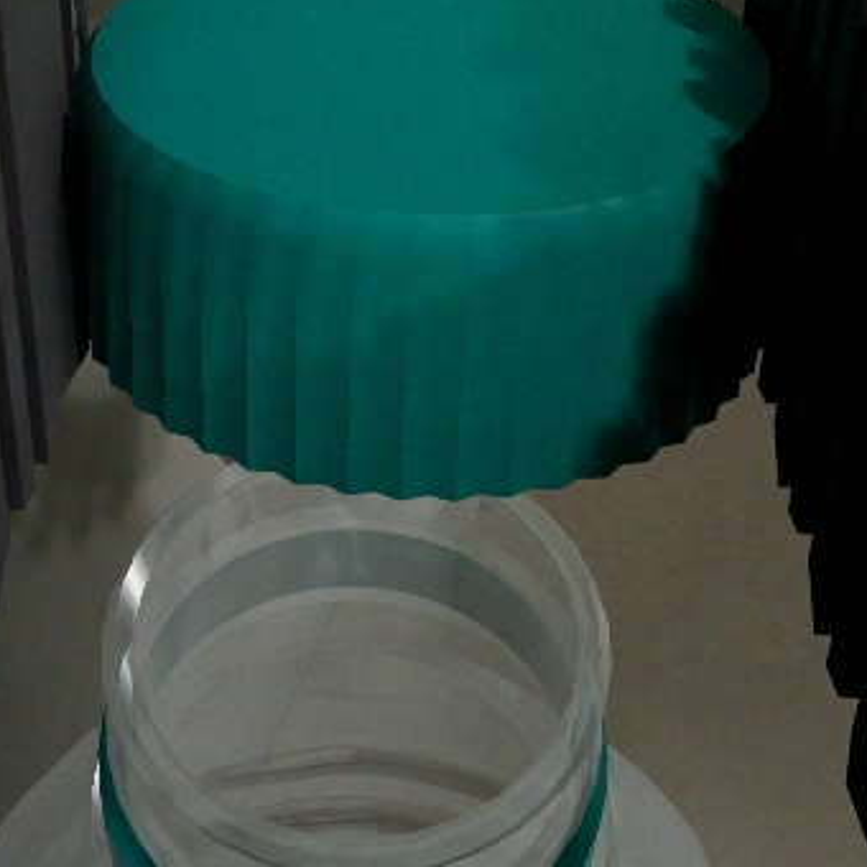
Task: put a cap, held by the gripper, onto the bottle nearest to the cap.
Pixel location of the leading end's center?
(420, 276)

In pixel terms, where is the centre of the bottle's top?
(357, 621)

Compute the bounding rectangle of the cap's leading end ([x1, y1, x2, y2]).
[76, 120, 764, 501]

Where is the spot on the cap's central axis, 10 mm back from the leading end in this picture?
(428, 85)

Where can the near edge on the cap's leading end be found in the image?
(415, 501)

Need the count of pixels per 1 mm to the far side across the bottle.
15.6

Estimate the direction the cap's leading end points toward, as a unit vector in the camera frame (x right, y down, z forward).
[-0.02, 0.88, 0.47]

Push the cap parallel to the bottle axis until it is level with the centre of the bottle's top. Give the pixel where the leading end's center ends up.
(402, 583)

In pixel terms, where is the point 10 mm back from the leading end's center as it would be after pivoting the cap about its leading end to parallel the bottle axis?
(430, 108)

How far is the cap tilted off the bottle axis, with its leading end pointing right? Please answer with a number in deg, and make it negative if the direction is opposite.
1

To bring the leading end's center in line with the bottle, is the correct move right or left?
left

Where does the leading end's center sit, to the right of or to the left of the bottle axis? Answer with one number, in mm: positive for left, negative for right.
-2

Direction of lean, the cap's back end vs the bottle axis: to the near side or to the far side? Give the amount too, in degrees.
11° to the far side

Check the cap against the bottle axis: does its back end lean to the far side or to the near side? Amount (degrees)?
11° to the far side

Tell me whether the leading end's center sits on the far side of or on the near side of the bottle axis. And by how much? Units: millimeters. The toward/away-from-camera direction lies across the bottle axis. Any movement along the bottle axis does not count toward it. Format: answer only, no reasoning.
3 mm to the far side

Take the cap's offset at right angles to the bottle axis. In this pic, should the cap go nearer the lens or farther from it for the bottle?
Nearer
